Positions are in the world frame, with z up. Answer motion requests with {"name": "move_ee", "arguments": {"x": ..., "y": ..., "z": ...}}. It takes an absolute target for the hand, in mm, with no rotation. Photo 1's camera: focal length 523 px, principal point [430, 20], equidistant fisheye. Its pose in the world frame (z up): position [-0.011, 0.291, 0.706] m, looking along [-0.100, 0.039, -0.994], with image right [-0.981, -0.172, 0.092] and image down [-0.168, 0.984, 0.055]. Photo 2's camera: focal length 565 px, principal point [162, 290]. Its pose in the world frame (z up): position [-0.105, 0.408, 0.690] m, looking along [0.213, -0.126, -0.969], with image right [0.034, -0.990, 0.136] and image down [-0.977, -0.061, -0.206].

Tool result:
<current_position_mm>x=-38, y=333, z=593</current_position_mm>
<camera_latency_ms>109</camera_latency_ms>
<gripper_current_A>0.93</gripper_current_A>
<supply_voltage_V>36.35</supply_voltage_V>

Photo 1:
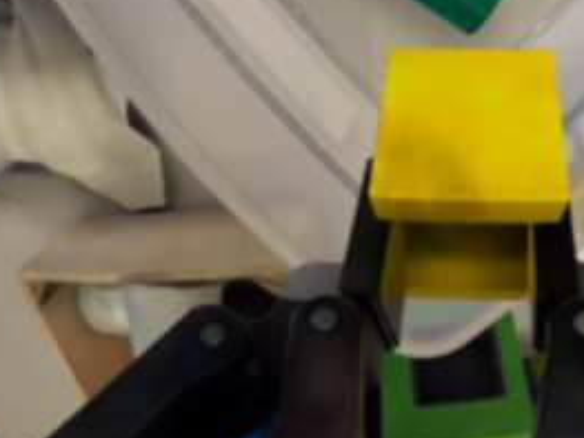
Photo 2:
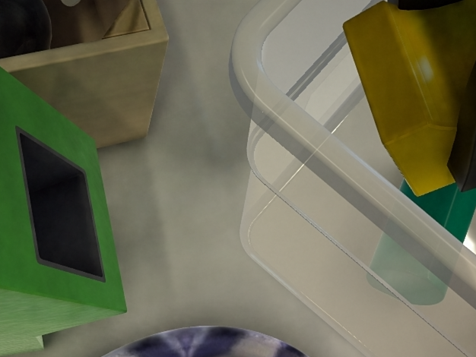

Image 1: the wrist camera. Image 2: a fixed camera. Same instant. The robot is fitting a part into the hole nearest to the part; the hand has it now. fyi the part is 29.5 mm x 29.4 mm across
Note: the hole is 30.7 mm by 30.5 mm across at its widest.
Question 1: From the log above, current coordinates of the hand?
x=-38, y=333, z=593
